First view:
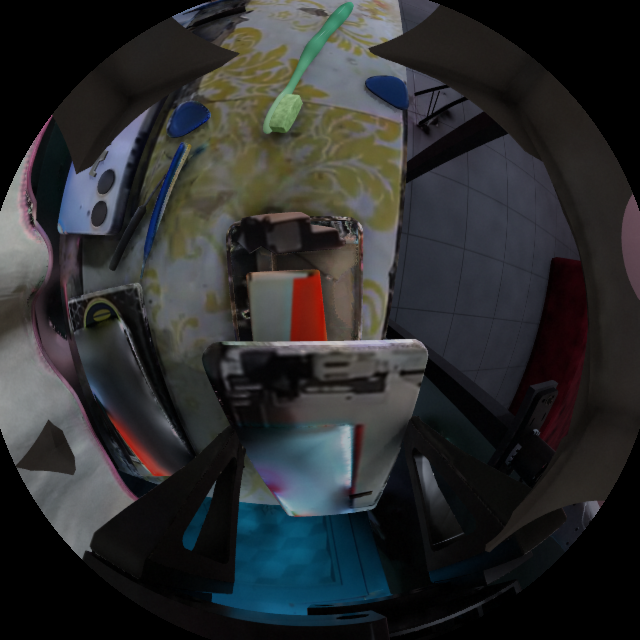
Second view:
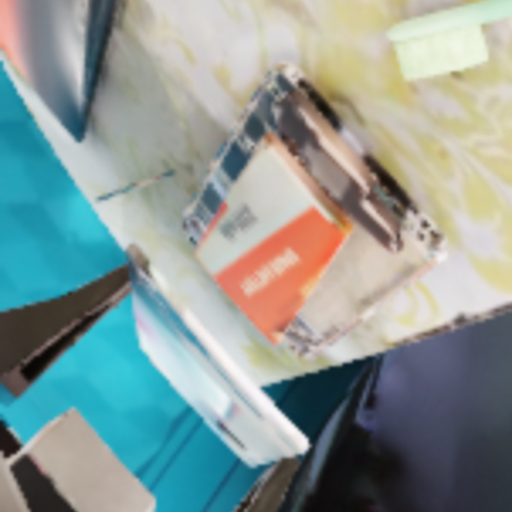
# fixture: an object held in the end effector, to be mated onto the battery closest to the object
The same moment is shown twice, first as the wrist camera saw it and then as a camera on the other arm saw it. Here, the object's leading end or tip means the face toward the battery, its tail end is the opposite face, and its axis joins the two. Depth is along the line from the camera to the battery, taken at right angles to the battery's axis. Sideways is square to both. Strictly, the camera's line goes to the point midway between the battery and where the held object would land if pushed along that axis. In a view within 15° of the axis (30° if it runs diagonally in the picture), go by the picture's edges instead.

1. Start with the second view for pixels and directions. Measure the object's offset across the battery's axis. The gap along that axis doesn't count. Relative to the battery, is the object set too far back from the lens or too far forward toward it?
Too far back from the lens, 33.9 mm.
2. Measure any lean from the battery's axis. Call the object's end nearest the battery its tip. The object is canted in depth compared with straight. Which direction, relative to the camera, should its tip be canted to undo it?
Away from the camera
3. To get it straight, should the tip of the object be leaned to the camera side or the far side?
Lean it 9° to the far side.
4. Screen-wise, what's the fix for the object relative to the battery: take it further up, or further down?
Take it further up on the screen.
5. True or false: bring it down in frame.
False
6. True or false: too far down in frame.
True
